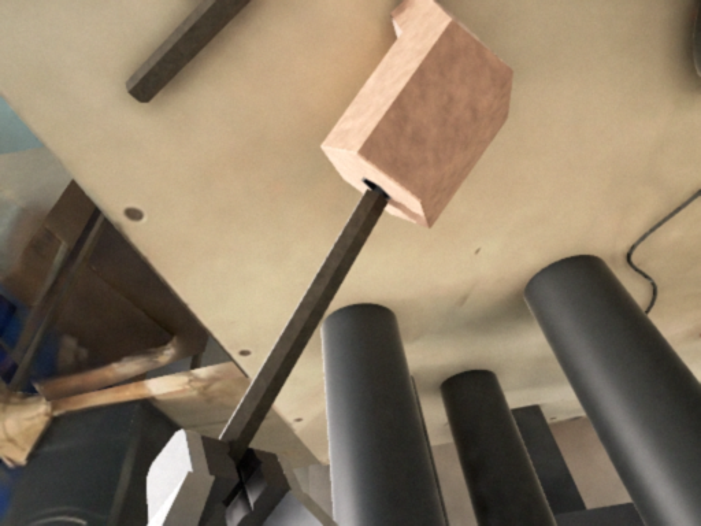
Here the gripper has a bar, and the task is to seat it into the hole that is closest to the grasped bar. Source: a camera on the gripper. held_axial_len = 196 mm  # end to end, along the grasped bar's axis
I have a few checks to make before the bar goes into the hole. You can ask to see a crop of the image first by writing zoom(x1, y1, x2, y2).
zoom(300, 140, 440, 280)
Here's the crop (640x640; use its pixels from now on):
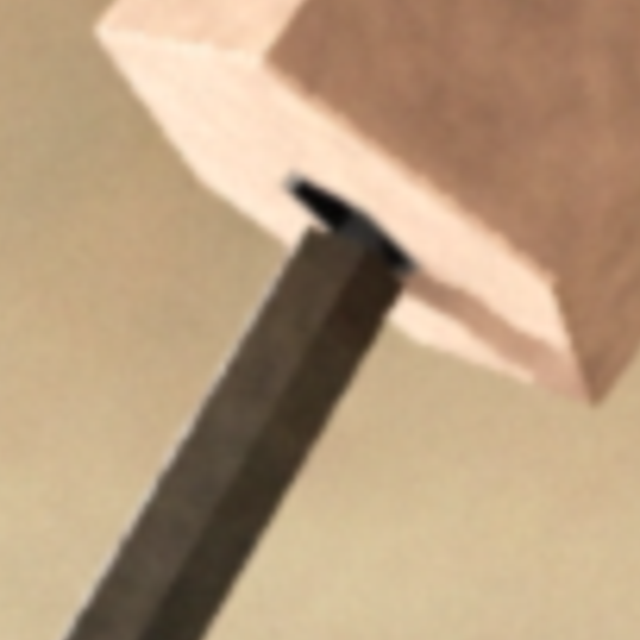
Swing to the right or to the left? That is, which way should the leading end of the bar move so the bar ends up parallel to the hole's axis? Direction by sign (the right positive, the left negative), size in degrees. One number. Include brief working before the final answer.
Leading end at [349, 263]
30 mm back along its center line: [159, 590]
If it were straight, that would be at [128, 575]
The difference has a component of 32.7 px to the right
At about 13.05 px/mm, that's 32.7 / 13.05 = 2.5 mm
Its rear end leans asin(2.5 / 30) = 5° that way, so its leading end points to the left
Answer: +5
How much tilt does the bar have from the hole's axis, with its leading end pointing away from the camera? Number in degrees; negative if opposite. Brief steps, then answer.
If it were straight, the bar would be seen about 78° from end-on
It's seen about 69° from end-on
Its rear end leans 78 - 69 = 9° nearer to the camera, so its leading end points further from the camera
Answer: +9
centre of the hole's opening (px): [350, 225]
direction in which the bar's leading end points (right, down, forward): [0.49, -0.85, 0.18]
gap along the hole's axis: 1.9 mm
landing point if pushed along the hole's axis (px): [363, 243]
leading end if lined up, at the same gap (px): [335, 245]
